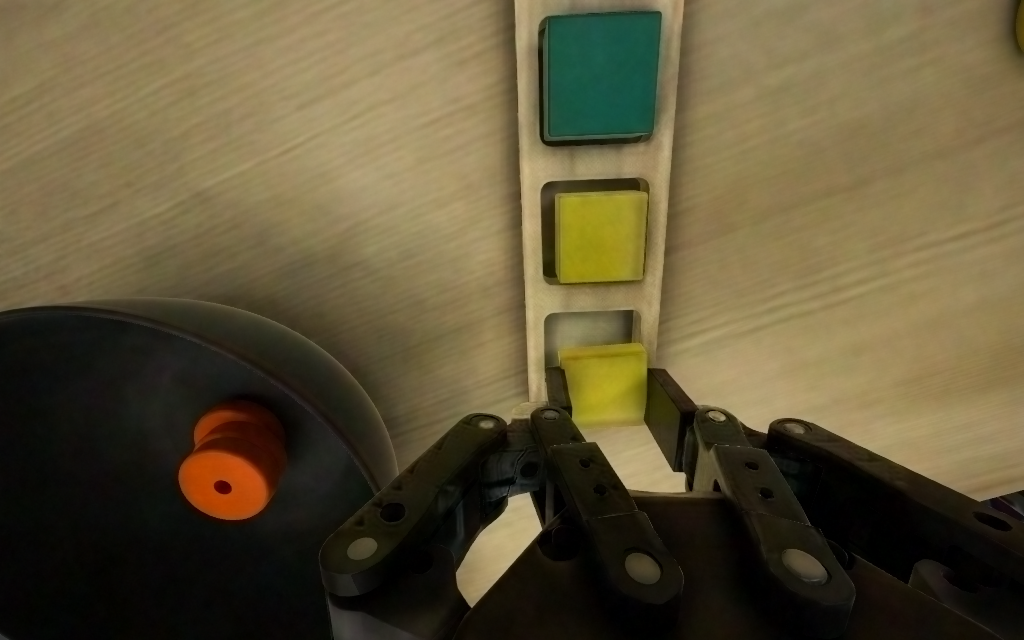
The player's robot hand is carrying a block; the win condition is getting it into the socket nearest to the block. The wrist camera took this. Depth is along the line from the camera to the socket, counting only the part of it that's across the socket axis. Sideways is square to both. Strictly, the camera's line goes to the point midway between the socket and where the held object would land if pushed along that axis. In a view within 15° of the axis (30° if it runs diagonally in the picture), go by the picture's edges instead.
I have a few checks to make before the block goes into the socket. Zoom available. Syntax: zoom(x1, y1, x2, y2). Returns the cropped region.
zoom(480, 270, 690, 480)
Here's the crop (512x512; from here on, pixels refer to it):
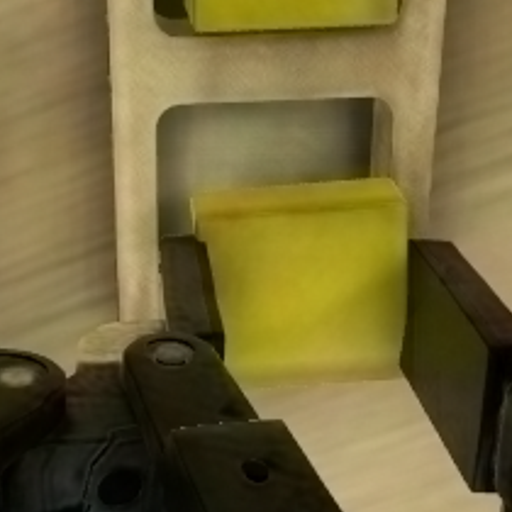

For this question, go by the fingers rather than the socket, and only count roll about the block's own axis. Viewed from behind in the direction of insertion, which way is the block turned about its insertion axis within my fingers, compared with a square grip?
Anticlockwise

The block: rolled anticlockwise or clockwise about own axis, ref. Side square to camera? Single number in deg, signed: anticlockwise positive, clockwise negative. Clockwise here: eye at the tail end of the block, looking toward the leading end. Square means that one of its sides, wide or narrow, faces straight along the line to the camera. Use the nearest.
-14

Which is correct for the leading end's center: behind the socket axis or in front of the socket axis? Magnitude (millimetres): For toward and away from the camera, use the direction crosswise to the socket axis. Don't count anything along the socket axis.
8.4 mm behind

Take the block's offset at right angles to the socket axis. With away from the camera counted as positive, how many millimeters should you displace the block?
-8.4 mm

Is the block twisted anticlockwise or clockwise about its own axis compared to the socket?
anticlockwise

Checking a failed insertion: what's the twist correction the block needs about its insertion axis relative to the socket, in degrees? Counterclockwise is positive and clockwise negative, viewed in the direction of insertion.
-3°

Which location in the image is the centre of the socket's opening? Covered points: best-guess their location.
(272, 209)

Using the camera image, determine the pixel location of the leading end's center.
(293, 269)

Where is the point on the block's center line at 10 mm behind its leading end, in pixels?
(303, 299)

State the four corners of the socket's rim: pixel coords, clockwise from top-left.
(154, 105), (395, 95), (381, 305), (158, 313)

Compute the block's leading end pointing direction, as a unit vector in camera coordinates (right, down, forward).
[0.03, -0.35, 0.94]

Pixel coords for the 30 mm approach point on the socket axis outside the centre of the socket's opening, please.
(307, 296)

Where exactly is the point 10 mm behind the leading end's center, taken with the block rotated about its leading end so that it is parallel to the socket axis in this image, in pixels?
(305, 299)

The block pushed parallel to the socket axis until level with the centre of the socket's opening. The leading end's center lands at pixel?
(285, 250)
